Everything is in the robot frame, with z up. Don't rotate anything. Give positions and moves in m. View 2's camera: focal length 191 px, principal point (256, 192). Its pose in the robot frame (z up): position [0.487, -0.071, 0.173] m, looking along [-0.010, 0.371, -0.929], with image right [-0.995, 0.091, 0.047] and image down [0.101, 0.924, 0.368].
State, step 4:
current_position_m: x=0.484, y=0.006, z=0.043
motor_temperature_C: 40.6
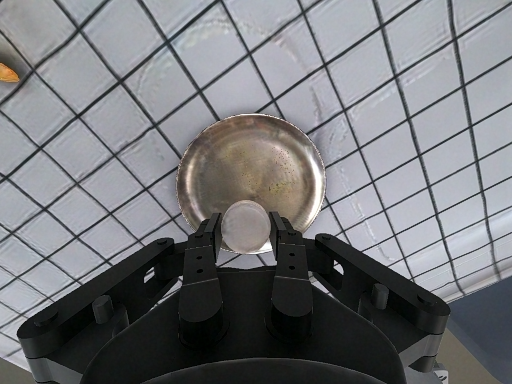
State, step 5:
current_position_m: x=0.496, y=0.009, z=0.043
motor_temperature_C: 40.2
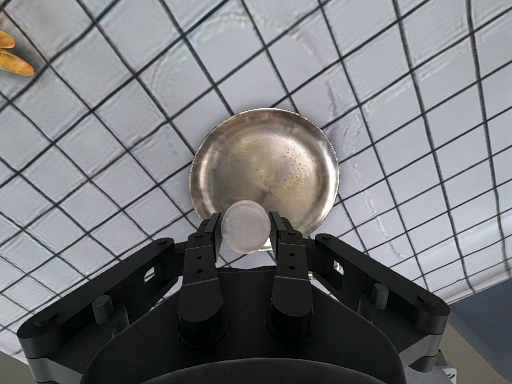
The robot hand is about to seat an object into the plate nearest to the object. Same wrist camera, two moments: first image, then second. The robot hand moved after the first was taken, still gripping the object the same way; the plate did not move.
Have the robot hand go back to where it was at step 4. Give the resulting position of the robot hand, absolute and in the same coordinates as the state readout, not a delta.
x=0.484, y=0.006, z=0.043

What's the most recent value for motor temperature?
40.2 C

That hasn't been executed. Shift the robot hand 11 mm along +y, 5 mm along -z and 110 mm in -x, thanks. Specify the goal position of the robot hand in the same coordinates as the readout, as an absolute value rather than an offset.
x=0.386, y=0.020, z=0.038
